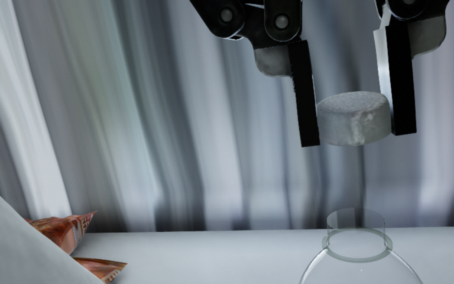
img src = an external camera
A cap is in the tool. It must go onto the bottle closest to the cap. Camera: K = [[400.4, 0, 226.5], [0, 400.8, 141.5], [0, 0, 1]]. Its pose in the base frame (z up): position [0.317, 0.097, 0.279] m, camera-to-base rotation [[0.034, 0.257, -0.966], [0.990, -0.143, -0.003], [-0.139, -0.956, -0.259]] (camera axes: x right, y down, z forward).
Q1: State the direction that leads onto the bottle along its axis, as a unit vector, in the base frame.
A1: [0.00, 0.00, -1.00]

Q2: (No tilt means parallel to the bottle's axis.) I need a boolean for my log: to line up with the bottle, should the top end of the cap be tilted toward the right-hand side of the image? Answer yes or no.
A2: yes

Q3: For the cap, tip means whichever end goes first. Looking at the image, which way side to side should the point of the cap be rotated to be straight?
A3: Left

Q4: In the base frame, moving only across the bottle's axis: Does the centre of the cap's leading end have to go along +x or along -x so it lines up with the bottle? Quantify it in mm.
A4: 0.7 mm +x

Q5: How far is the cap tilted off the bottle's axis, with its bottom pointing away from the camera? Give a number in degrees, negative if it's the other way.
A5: +7

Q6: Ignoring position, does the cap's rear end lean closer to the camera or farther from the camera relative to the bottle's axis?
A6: closer

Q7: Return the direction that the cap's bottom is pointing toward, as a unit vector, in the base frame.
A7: [-0.11, 0.07, -0.99]
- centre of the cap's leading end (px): (353, 131)
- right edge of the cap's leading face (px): (393, 127)
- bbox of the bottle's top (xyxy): [326, 207, 384, 233]

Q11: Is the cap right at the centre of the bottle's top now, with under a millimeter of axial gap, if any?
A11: no
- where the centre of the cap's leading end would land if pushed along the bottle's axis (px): (358, 218)
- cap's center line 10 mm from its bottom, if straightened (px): (352, 105)
